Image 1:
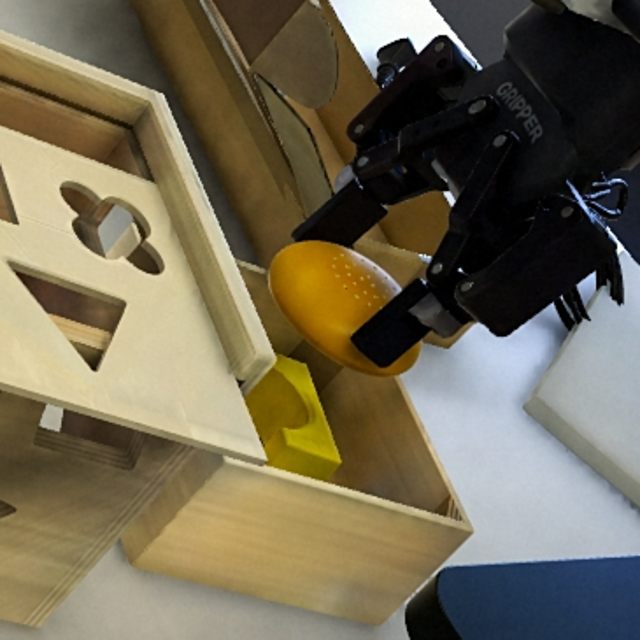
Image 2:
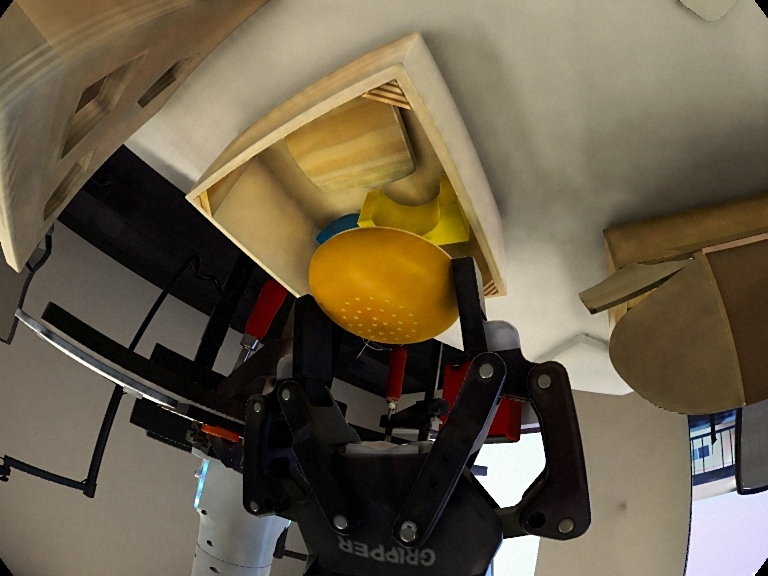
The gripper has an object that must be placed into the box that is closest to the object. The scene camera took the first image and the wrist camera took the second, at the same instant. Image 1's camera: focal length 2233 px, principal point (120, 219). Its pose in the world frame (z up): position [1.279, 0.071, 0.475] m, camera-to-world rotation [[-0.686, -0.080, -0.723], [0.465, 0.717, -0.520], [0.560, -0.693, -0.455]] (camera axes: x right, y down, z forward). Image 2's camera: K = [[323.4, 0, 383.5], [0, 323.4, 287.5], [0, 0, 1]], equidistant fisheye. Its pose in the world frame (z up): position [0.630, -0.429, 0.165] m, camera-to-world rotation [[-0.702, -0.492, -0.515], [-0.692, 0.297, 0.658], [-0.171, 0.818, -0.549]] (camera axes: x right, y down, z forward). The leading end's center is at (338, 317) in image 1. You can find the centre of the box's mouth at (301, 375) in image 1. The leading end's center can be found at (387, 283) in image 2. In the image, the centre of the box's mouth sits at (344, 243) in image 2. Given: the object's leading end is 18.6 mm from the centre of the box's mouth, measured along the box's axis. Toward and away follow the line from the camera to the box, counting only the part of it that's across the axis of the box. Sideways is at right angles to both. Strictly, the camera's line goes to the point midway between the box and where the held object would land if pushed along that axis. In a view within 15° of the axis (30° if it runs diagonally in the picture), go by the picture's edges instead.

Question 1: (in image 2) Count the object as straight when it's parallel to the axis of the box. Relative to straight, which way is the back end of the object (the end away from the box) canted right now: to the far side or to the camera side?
Camera side

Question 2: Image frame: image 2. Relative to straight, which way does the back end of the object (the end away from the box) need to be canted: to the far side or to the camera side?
Far side

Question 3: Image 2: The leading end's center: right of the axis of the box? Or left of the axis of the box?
right

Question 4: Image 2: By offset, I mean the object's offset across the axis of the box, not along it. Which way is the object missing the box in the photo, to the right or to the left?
It's missing it to the right.

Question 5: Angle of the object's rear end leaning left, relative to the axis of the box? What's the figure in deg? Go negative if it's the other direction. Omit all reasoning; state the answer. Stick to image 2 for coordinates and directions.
+2

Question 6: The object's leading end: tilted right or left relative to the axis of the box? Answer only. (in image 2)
right
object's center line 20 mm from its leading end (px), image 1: (365, 283)
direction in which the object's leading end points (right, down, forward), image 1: [-0.50, 0.72, 0.48]
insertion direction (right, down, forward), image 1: [-0.56, 0.69, 0.45]
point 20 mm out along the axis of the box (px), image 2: (334, 275)
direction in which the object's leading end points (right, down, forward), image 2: [0.19, -0.77, 0.60]
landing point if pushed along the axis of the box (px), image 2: (394, 252)
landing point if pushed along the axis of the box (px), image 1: (311, 347)

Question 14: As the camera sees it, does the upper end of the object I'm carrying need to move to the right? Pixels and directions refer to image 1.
Yes

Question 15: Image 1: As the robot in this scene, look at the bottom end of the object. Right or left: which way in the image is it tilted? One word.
right
